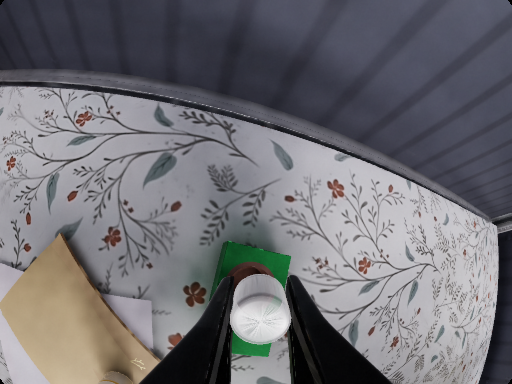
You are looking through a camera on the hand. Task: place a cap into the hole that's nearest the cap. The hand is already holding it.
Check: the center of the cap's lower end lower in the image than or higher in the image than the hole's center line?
lower

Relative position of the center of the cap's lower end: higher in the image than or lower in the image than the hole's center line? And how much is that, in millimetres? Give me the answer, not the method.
lower, 2.2 mm

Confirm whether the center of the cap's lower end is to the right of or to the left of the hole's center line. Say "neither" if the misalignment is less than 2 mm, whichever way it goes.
neither

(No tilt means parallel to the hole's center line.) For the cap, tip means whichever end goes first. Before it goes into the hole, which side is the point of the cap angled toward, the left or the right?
It's angled toward the right.

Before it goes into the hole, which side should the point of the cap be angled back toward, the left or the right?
It should be angled back toward the left.

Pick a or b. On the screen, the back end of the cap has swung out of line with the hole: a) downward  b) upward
a

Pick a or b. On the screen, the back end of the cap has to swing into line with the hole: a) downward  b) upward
b
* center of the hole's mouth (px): (250, 288)
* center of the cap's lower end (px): (259, 297)
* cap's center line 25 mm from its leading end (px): (260, 321)
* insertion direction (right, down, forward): [-0.26, 0.28, 0.92]
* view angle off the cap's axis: 25°
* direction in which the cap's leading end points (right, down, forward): [0.00, 0.05, 1.00]
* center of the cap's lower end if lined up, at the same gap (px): (259, 293)
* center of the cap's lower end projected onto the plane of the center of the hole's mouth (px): (250, 291)
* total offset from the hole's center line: 2.2 mm
